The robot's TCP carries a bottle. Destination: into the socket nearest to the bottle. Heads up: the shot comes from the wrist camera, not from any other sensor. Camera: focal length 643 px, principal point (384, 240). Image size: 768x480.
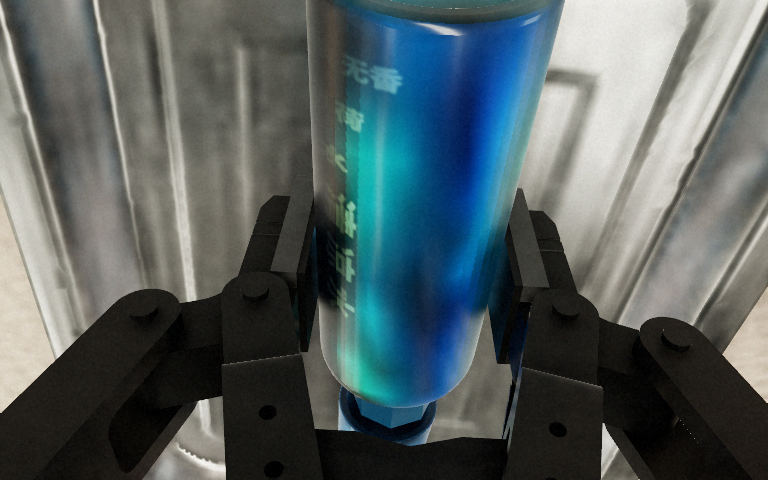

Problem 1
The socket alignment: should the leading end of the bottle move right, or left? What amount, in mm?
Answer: 1 mm left
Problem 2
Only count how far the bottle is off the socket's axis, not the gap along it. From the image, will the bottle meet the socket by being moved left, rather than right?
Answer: Yes
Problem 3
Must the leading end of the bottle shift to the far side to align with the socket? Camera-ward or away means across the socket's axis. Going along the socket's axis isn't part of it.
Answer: Yes
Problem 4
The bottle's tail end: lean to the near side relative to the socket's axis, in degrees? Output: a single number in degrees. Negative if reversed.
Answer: 7
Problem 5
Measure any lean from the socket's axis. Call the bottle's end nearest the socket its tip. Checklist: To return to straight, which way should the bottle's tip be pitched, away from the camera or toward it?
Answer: The tip should be pitched 7° toward the camera.
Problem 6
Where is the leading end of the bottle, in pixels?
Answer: (392, 390)
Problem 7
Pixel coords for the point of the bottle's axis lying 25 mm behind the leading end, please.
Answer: (397, 339)
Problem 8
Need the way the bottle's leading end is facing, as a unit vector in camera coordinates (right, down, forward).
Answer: [-0.05, 0.70, 0.72]
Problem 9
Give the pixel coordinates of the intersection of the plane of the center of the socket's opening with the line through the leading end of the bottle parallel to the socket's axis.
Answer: (390, 404)
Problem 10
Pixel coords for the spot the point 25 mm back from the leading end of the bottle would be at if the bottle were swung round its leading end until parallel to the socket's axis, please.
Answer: (403, 331)
